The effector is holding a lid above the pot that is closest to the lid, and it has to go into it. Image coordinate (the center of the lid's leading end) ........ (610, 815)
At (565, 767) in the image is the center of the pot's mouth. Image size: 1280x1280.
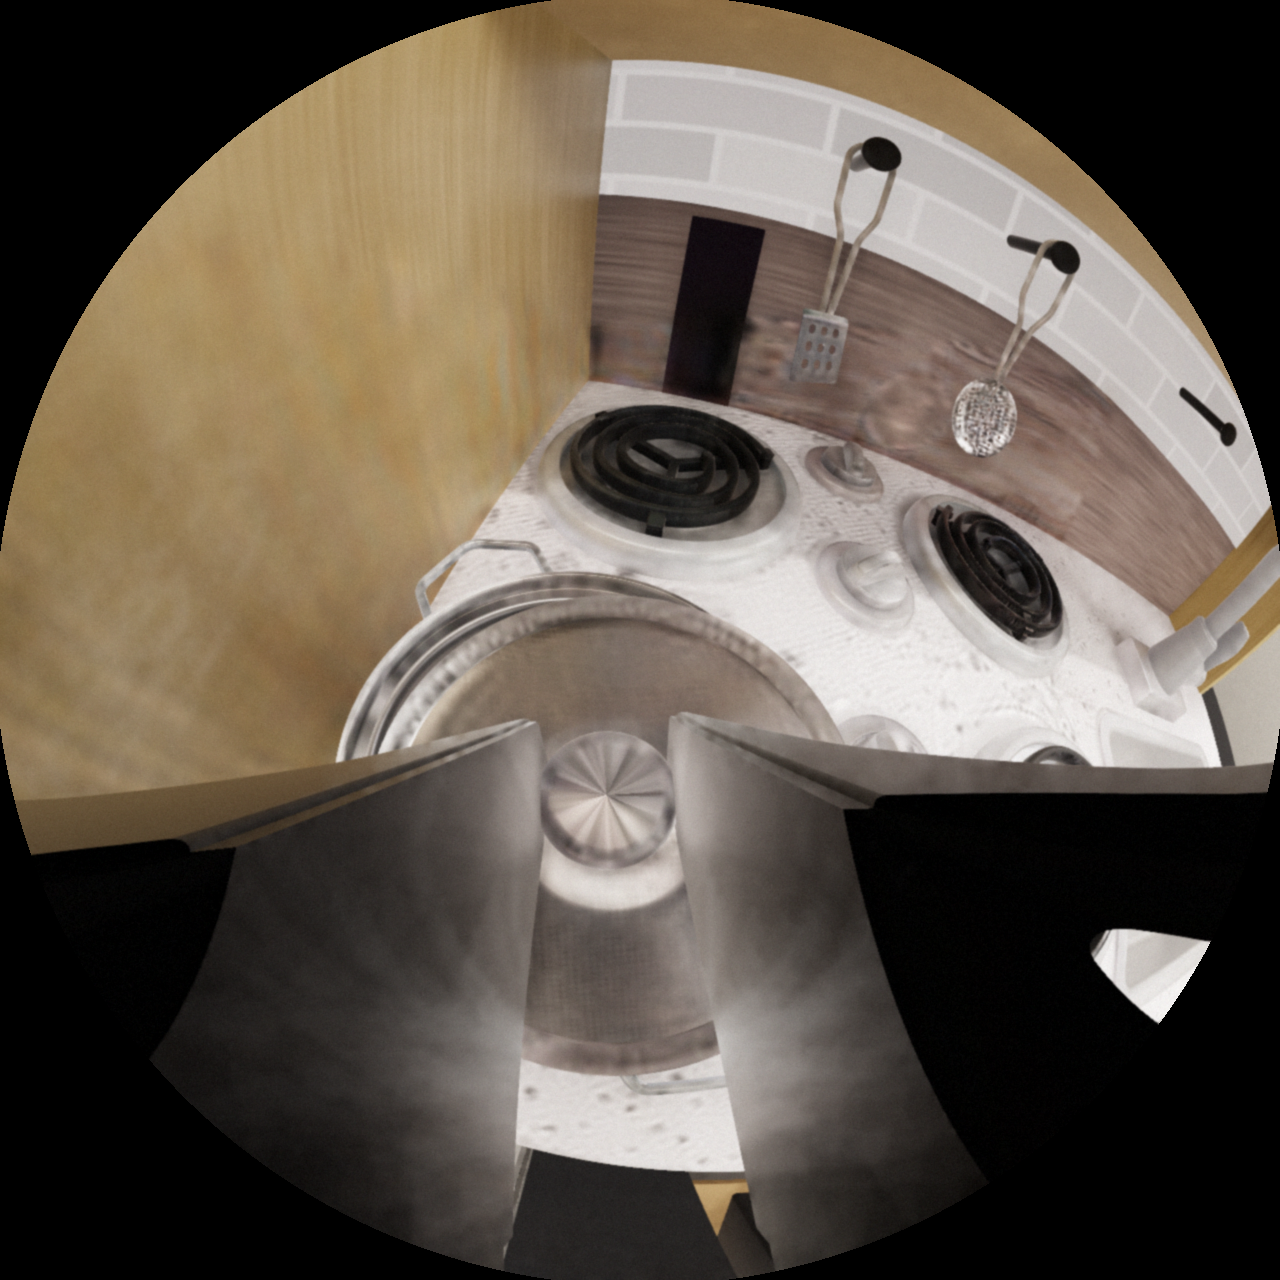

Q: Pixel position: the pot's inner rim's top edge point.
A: (582, 575)
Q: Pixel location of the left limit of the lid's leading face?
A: (368, 792)
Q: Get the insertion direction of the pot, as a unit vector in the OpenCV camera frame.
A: [-0.09, 0.55, 0.83]
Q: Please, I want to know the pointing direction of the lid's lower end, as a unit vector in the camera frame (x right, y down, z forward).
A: [-0.03, 0.53, 0.84]
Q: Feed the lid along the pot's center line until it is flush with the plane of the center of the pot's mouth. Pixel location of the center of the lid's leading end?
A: (609, 822)
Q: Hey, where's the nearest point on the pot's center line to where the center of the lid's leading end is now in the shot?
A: (563, 757)
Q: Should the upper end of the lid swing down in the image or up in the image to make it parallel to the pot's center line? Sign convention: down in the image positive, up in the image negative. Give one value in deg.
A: -1
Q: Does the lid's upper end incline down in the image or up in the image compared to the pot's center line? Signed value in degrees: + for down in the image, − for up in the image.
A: 1
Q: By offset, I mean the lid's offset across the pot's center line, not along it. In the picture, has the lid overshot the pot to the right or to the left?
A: It has overshot to the right.
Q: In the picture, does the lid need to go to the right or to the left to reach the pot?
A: It needs to go to the left.
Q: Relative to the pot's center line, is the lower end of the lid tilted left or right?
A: right
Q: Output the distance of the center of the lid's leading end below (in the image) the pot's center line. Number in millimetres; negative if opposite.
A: 10.3
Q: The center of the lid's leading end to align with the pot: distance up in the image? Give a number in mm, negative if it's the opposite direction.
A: 10.3
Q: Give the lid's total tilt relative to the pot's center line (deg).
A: 4°
